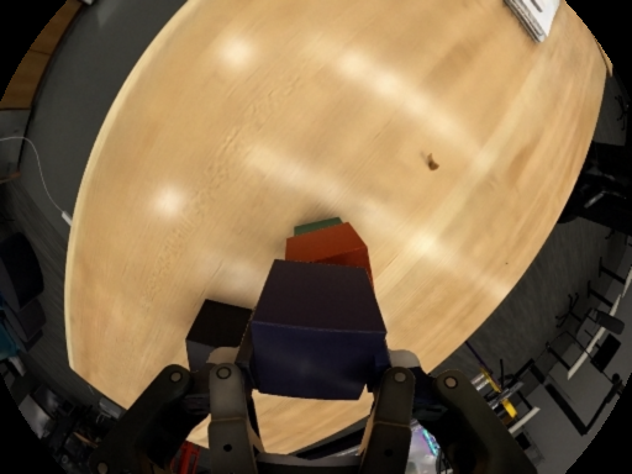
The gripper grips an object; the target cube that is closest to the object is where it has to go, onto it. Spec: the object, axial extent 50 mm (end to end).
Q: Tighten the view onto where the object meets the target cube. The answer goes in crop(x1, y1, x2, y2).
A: crop(190, 190, 400, 400)
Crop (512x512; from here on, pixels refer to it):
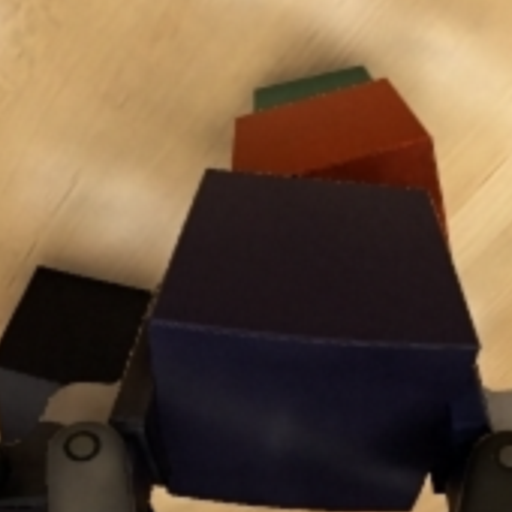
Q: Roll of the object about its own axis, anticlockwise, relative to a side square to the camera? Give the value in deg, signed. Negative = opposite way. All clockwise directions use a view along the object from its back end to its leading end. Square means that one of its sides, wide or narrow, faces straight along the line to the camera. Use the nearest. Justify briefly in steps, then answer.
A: Across its leading end, its midline runs from (203, 259) to (408, 277)
Square to the camera, that would run from (203, 264) to (409, 272)
So it's rolled about 4° clockwise
Answer: -4
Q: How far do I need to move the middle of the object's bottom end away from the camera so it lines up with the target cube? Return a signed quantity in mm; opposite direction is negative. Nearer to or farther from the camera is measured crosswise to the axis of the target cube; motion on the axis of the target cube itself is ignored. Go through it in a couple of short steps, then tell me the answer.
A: Leading end at (306, 270), target cube at (353, 250)
Gap along the axis ≈ 8.6 mm
Pushed straight on, it lands at (303, 250)
Its miss has a component of 10.1 px nearer to the camera
Scale that way ≈ 3.28 px/mm
Offset = 10.1 / 3.28 = 3.1 mm
Answer: +3.1
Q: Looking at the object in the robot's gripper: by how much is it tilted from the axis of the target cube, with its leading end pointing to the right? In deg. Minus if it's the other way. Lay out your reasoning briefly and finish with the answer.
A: Leading end at (306, 270)
50 mm back along its center line: (300, 441)
If it were straight, that would be at (332, 436)
The difference has a component of 32.9 px to the left
At about 5.95 px/mm, that's 32.9 / 5.95 = 5.5 mm
Its back end leans asin(5.5 / 50) = 6° that way, so its leading end points to the right
Answer: +6
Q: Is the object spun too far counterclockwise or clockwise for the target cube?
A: Clockwise
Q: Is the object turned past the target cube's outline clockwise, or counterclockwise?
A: clockwise
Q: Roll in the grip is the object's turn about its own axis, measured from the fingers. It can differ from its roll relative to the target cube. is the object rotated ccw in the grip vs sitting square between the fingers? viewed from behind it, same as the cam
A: no
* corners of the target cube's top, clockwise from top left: (226, 190), (433, 134), (458, 296), (283, 343)
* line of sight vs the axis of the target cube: 35°
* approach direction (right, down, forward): [-0.09, -0.34, 0.94]
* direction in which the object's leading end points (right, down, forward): [0.02, -0.36, 0.93]
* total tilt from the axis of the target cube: 6°
